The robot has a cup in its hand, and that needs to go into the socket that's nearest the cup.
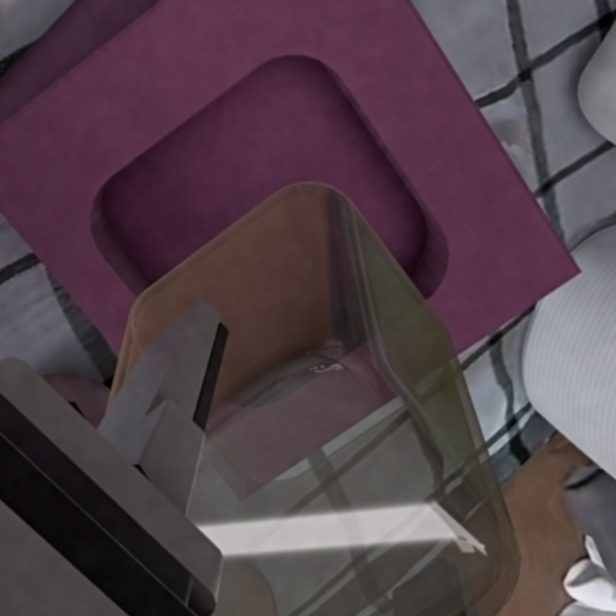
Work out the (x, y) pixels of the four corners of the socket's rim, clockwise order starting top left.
(65, 210), (308, 28), (470, 270), (241, 427)
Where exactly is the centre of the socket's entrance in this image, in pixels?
(272, 241)
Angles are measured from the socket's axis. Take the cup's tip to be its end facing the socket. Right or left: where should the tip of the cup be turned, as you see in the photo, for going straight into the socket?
left
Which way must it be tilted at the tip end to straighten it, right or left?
left
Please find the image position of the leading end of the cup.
(291, 342)
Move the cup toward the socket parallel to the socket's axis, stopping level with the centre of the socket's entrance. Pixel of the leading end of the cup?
(290, 337)
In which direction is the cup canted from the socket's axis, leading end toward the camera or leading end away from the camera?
toward
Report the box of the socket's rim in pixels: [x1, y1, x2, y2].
[65, 28, 470, 427]
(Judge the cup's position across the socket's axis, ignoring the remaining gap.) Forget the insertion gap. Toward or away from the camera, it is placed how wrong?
Too far away from the camera
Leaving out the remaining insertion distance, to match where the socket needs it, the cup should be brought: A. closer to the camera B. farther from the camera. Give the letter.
A
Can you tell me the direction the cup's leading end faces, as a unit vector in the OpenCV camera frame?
[0.00, -0.35, 0.94]
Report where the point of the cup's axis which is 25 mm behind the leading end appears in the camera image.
(293, 384)
